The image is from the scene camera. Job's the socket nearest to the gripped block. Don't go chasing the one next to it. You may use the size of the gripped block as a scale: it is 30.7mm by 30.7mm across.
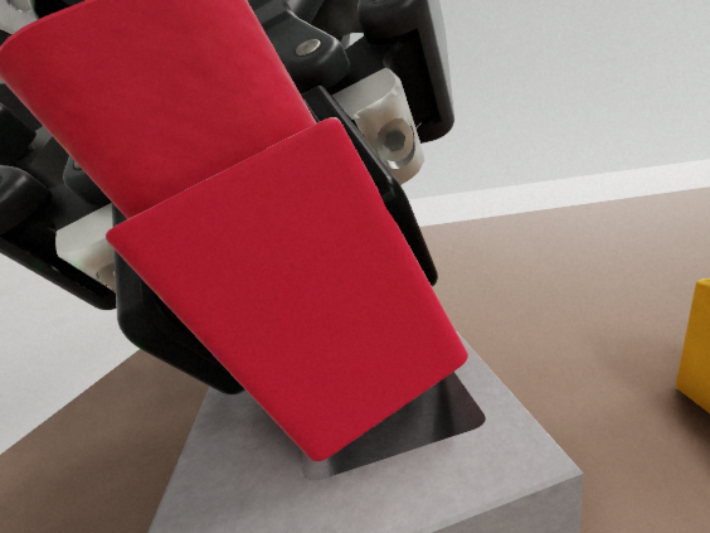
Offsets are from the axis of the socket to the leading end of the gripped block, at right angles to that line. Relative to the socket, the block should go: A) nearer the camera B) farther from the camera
B
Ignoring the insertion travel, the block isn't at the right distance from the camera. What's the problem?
It's too close to the camera.
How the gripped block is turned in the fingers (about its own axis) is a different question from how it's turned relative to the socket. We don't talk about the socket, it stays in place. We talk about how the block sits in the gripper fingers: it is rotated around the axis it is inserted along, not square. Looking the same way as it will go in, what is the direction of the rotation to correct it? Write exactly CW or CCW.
CW
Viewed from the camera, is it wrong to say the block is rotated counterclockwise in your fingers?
No
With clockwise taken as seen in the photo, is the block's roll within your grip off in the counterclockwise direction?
Yes
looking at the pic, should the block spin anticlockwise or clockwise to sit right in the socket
clockwise
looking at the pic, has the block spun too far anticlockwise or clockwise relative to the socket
anticlockwise
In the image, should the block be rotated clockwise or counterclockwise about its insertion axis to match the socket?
clockwise
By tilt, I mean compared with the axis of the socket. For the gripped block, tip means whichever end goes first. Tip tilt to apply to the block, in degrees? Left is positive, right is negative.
+18.3°
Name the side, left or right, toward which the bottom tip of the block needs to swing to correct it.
left
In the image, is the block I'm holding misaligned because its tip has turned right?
Yes
